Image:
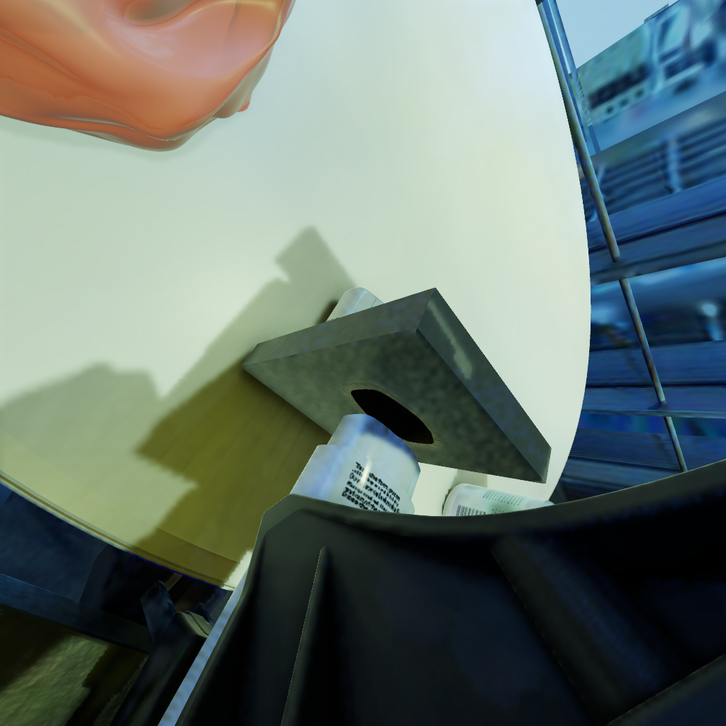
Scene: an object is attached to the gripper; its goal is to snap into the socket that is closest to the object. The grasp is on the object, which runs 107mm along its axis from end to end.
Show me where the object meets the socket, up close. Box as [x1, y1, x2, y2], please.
[290, 340, 480, 530]
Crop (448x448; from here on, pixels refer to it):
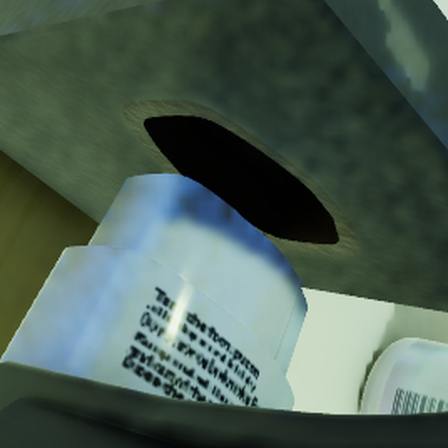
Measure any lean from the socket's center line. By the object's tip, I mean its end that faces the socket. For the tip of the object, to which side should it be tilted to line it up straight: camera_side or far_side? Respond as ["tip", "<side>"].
["tip", "camera_side"]
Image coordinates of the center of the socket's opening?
[243, 184]
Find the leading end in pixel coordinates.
[218, 248]
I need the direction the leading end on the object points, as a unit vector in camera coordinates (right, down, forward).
[0.40, -0.70, 0.59]
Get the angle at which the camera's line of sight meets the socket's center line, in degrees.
69 deg
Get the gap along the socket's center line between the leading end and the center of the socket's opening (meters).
0.0124 m
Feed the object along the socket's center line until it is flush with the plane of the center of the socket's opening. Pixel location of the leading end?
[245, 184]
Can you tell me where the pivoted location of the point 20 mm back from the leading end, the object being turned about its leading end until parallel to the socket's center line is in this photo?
[169, 362]
